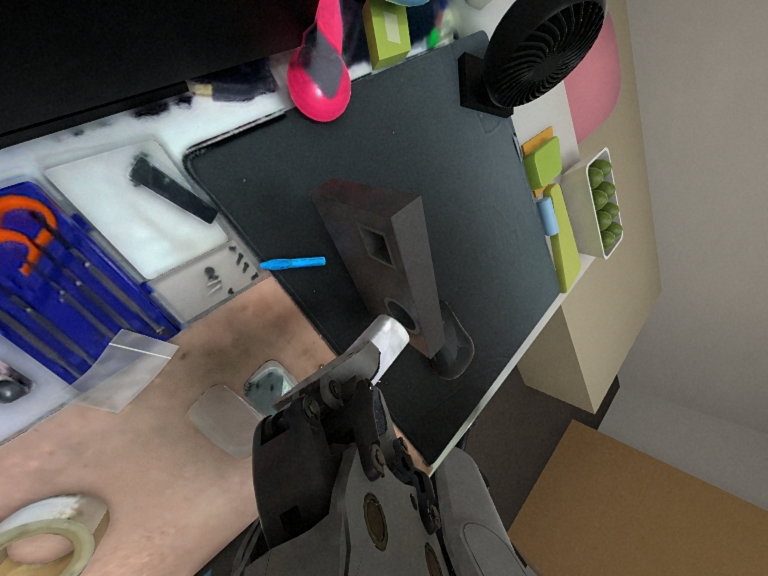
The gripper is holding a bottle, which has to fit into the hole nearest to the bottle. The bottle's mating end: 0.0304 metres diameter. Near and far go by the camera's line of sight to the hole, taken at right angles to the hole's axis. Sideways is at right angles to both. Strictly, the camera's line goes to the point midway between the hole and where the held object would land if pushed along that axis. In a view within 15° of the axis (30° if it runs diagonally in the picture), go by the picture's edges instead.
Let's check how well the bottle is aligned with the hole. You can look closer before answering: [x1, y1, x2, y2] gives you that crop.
[360, 270, 460, 370]
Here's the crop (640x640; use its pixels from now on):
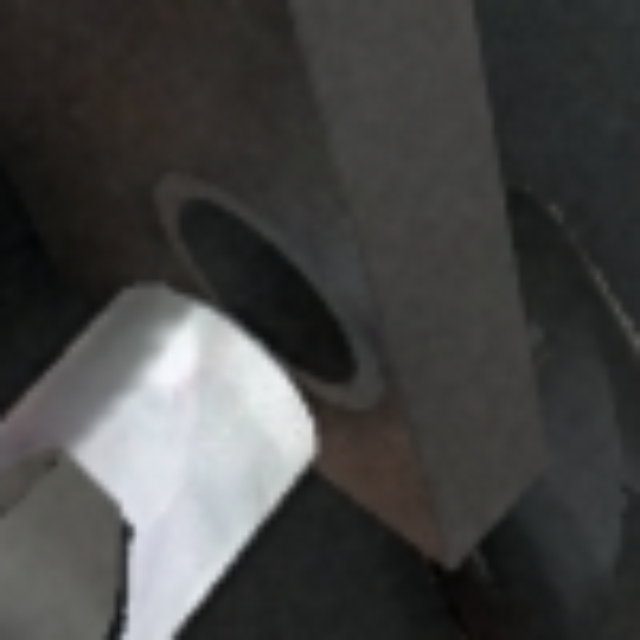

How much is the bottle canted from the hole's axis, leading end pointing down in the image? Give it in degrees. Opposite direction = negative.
-5

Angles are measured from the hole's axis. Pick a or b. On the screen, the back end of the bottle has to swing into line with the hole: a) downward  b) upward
b

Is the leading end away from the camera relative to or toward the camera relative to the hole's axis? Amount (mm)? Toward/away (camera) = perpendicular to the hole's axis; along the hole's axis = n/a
Hard to tell from this view: probably between 6 mm toward and 5 mm away. A closer look or another angle would help.

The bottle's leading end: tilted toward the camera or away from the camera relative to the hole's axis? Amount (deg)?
8 deg away

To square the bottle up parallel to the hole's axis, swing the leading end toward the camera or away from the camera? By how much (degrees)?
8 deg toward

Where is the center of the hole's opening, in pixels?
(263, 293)

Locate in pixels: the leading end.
(223, 362)

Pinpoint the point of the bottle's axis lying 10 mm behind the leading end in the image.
(173, 419)

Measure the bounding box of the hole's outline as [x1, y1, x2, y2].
[175, 196, 357, 387]

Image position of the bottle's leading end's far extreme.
(193, 392)

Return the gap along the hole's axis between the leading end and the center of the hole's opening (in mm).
11

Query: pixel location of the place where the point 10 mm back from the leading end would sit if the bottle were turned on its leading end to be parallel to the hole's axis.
(166, 417)

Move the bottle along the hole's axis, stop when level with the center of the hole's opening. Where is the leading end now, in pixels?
(286, 301)
